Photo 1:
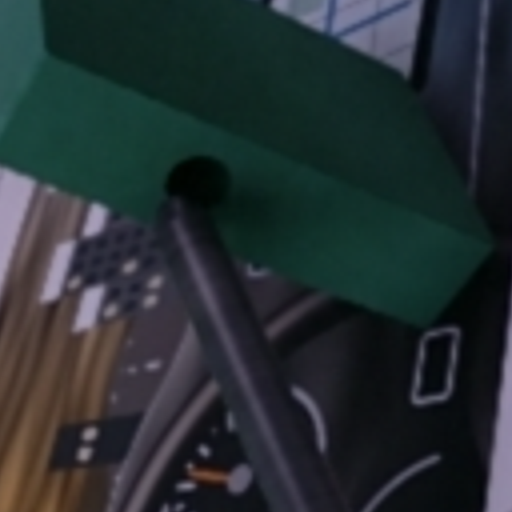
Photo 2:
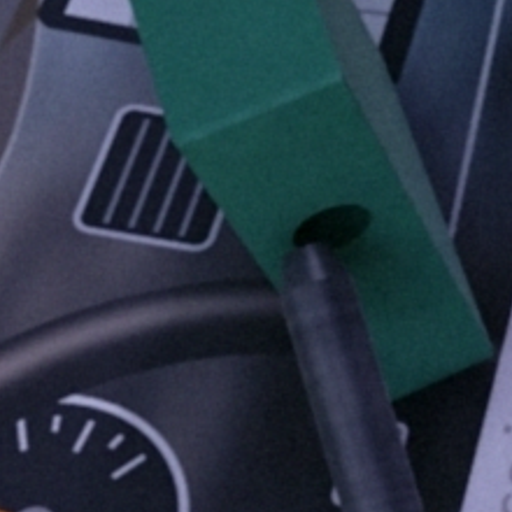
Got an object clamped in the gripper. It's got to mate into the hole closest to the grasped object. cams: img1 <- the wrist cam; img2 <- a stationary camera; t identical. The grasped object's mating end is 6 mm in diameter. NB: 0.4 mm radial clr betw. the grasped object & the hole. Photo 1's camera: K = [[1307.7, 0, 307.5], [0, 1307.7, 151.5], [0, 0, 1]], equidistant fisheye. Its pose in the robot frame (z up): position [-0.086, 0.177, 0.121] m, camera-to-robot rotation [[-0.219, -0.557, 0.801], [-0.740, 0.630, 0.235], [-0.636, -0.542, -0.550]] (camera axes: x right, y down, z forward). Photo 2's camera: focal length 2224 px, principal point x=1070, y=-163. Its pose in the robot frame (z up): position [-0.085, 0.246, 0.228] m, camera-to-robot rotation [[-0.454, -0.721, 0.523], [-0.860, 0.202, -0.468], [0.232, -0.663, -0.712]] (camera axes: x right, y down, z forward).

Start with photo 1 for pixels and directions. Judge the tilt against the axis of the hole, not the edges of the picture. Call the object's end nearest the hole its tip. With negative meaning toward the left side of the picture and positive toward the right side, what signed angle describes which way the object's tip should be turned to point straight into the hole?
+8°
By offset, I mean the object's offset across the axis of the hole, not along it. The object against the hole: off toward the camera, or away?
away
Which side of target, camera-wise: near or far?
Far.
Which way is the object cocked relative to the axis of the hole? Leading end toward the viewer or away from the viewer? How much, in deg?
Toward, 12°
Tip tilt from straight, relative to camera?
12° toward the camera.
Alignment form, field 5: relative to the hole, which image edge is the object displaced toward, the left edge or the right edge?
Left edge
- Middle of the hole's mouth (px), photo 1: x=198, y=183
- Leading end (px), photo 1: x=175, y=208
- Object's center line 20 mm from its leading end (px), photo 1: x=243, y=362
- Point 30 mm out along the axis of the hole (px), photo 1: x=254, y=392
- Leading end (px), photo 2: x=305, y=252
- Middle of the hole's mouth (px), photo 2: x=332, y=228
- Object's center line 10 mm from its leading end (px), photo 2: x=338, y=362
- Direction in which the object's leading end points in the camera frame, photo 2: [-0.39, -0.86, 0.34]
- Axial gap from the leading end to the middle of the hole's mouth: 2.1 mm
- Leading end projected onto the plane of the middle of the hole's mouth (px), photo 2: x=299, y=232
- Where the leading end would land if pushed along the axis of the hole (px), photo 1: x=172, y=196
